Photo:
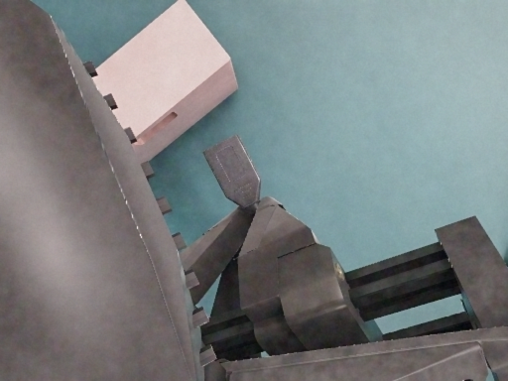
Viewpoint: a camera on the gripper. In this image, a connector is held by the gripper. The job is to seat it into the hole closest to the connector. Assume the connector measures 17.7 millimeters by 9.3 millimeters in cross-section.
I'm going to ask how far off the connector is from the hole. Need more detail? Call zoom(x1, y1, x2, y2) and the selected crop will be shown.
zoom(80, 30, 290, 240)
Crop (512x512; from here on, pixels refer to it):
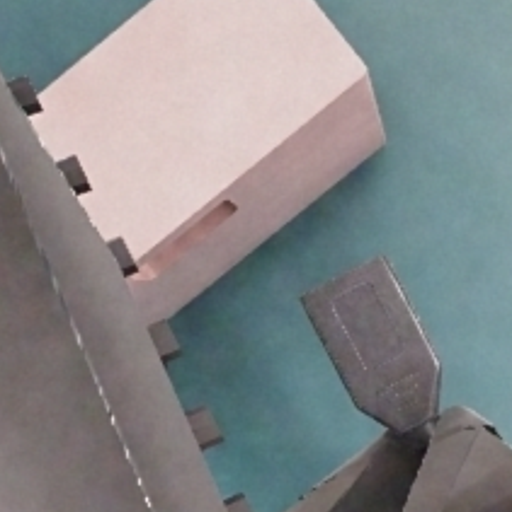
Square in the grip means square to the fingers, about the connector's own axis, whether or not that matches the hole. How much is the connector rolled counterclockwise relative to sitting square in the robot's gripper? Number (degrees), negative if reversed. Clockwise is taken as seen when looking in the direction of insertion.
-15
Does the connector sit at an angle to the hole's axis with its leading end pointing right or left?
Right
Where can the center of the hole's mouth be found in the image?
(186, 241)
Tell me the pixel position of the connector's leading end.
(342, 275)
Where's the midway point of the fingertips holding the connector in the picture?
(433, 432)
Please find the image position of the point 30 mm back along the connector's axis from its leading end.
(417, 421)
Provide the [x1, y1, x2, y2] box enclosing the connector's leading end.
[296, 250, 385, 297]
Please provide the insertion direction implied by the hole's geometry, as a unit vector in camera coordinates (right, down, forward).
[-0.62, -0.78, -0.03]
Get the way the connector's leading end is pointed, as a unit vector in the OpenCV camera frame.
[-0.46, -0.89, -0.04]
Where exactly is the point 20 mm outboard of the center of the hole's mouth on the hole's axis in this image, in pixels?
(255, 327)
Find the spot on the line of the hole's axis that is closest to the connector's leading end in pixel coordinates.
(264, 338)
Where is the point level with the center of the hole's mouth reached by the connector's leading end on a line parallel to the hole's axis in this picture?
(264, 177)
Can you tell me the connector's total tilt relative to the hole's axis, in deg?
12 deg
